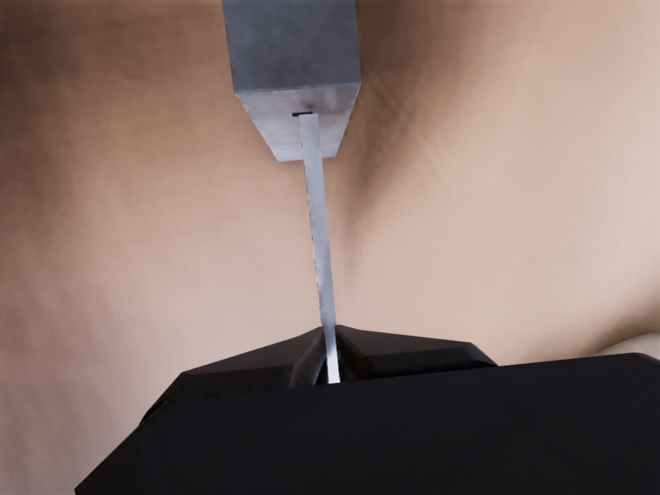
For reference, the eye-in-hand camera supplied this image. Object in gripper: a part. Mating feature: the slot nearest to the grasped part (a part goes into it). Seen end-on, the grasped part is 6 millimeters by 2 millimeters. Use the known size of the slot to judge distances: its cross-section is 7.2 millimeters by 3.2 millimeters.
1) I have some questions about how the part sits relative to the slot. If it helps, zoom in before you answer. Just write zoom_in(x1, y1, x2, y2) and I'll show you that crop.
zoom_in(220, 40, 380, 200)
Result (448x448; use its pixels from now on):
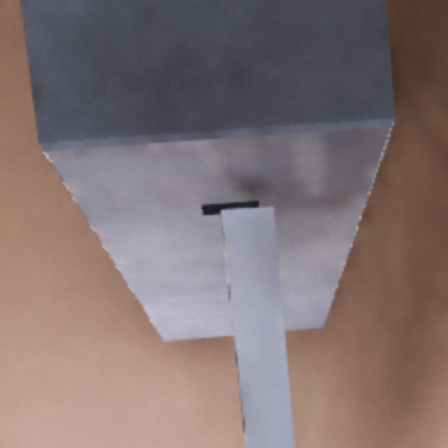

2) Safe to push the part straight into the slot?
Not yet. Swing the part's rear end 12 degrees nearer to the camera, pivoting on its leading end. Twist it 6 degrees anticlockwise, as seen from its rear end. Shift the part 1.9 mm to the left and 7.8 mm further from the camera. Then slide it straight in.
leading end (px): (246, 209)
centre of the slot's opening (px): (230, 208)
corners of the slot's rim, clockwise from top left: (200, 205), (259, 200), (259, 211), (202, 215)
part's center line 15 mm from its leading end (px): (260, 348)
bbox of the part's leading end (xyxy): [219, 206, 273, 212]
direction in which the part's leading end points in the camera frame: [-0.08, -0.94, -0.32]
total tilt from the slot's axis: 12 degrees
